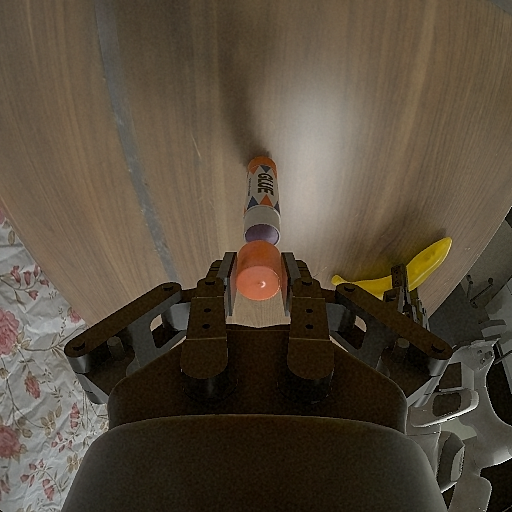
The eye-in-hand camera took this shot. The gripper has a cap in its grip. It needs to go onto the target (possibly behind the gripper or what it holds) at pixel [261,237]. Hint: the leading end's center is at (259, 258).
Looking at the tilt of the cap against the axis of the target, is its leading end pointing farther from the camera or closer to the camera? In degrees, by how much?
13.5° farther

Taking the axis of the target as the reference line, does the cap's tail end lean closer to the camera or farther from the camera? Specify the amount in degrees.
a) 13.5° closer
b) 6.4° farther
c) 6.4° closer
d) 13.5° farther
a

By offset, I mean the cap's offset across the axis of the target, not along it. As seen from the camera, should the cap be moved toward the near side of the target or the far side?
near

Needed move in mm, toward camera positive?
3.1 mm

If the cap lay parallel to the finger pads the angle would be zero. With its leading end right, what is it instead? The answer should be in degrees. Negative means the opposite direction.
+0.4
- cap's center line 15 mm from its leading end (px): (258, 273)
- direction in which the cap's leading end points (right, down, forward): [0.02, -0.55, 0.83]
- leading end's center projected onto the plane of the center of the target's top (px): (259, 240)
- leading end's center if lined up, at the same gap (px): (261, 255)
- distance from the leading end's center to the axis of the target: 3.5 mm
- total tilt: 13.5°
